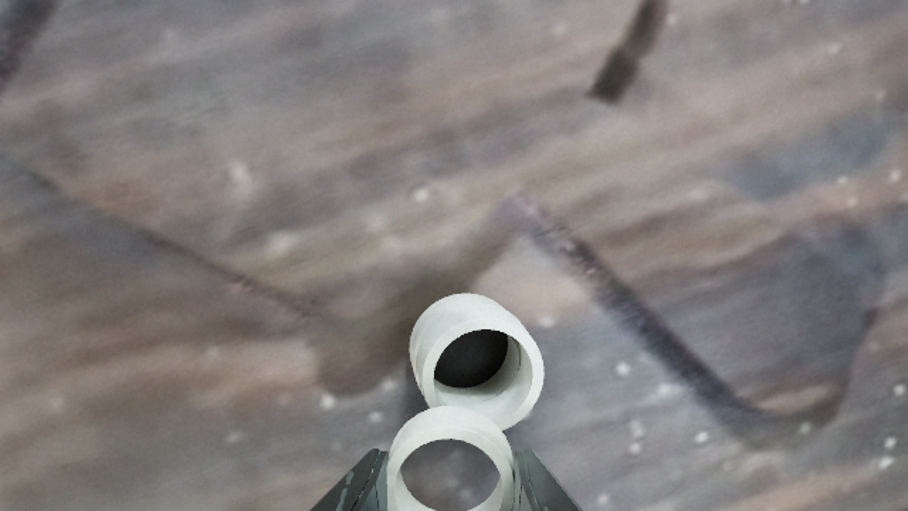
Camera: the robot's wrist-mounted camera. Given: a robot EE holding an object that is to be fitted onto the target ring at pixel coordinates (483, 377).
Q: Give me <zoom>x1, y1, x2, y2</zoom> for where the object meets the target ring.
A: <zoom>340, 161, 690, 511</zoom>
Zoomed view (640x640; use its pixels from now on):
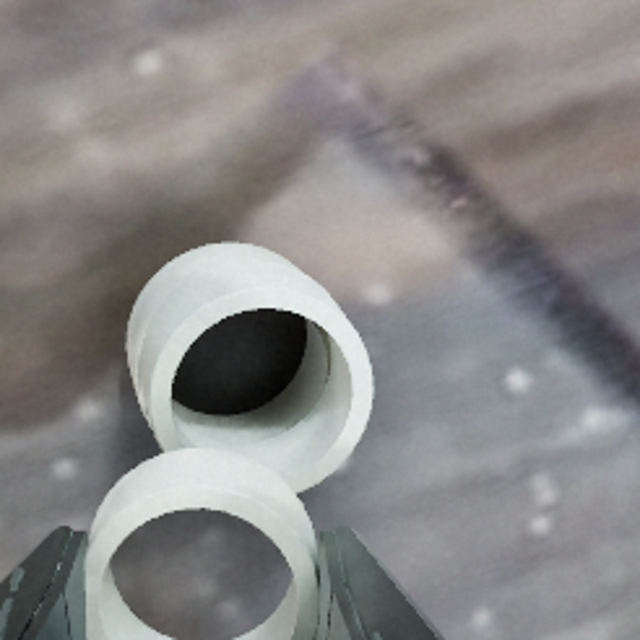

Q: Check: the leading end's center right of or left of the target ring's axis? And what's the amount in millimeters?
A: 10.4 mm left

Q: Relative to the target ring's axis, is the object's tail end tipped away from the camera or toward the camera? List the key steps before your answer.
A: Leading end at (202, 556)
10 mm back along its center line: (198, 601)
If it were straight, that would be at (217, 607)
The difference has a component of 12.1 px toward the camera
At about 10.46 px/mm, that's 12.1 / 10.46 = 1.2 mm
Its tail end leans asin(1.2 / 10) = 7° that way, so its leading end points away from the camera
Final answer: Toward

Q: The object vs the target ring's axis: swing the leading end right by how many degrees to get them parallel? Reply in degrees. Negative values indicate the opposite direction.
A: -8

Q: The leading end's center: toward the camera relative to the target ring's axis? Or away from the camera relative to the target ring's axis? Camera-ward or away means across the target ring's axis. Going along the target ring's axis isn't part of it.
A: Away
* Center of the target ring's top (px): (262, 396)
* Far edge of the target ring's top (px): (298, 494)
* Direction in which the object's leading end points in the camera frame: [0.03, -0.16, 0.99]
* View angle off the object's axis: 22°
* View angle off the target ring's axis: 23°
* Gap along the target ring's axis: 3.2 mm
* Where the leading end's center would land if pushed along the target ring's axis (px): (197, 541)
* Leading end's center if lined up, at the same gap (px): (267, 408)
